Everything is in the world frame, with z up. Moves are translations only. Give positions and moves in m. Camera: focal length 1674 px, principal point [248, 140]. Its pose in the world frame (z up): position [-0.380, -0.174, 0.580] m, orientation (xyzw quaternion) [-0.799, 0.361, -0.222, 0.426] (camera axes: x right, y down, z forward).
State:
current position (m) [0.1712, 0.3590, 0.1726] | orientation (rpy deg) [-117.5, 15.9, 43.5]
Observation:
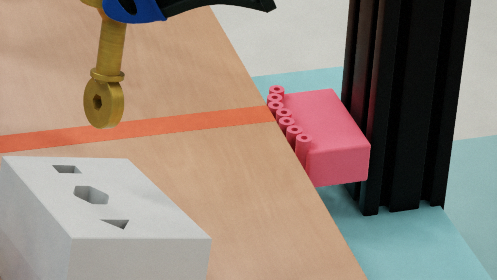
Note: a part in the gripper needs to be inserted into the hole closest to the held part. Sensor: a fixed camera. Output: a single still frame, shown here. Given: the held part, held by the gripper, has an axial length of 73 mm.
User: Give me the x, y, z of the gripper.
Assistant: [0.1712, 0.3590, 0.1726]
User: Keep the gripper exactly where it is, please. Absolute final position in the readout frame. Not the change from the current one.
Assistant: [0.1712, 0.3590, 0.1726]
